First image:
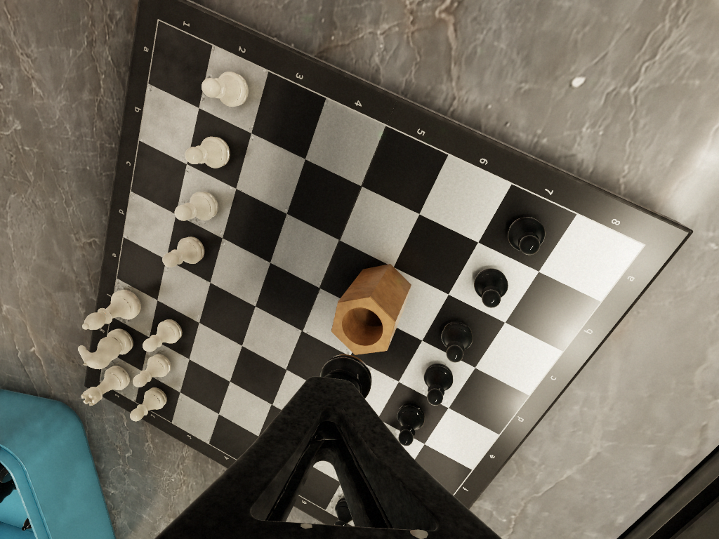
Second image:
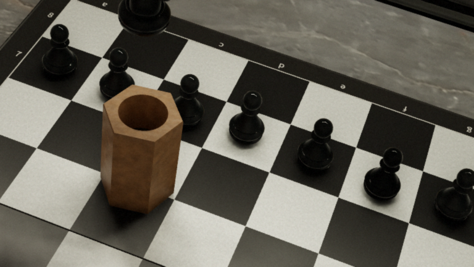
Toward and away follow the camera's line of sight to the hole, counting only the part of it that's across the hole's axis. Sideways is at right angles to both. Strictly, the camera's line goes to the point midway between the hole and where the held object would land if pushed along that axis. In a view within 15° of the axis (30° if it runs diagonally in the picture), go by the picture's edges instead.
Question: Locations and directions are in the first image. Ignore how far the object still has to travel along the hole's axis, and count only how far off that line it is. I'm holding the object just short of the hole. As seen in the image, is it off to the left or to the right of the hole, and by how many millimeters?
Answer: To the right, 4.3 mm
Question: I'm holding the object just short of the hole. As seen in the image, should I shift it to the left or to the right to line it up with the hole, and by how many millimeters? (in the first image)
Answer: To the left, 4.3 mm
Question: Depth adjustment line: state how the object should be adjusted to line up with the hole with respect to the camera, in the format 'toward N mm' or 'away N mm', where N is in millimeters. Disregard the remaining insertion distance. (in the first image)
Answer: away 4.6 mm
